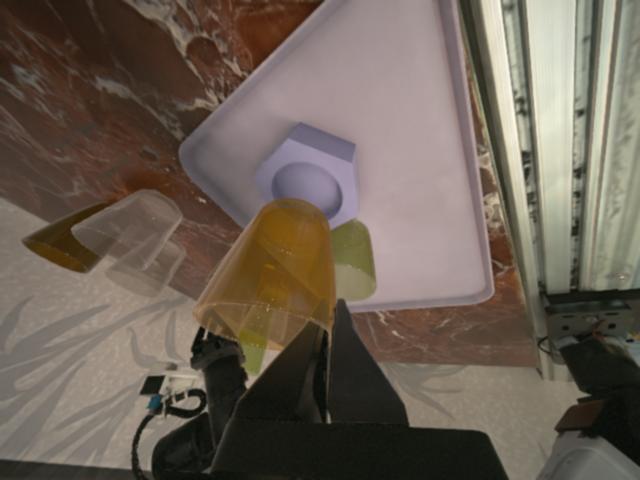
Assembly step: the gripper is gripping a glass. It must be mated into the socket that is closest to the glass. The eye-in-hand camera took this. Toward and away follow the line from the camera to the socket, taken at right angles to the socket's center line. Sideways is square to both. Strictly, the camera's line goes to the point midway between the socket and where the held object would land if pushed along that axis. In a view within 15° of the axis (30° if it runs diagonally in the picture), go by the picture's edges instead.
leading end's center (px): (294, 224)
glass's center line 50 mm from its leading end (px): (282, 272)
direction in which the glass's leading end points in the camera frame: [0.10, -0.75, 0.65]
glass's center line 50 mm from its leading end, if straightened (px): (275, 270)
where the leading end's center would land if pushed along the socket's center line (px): (303, 203)
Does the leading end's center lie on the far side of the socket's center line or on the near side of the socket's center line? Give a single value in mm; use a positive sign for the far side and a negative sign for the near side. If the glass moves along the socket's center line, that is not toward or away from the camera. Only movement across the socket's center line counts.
9
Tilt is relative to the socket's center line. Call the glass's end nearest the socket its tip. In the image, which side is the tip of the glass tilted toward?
Left
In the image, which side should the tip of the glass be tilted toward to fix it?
Right
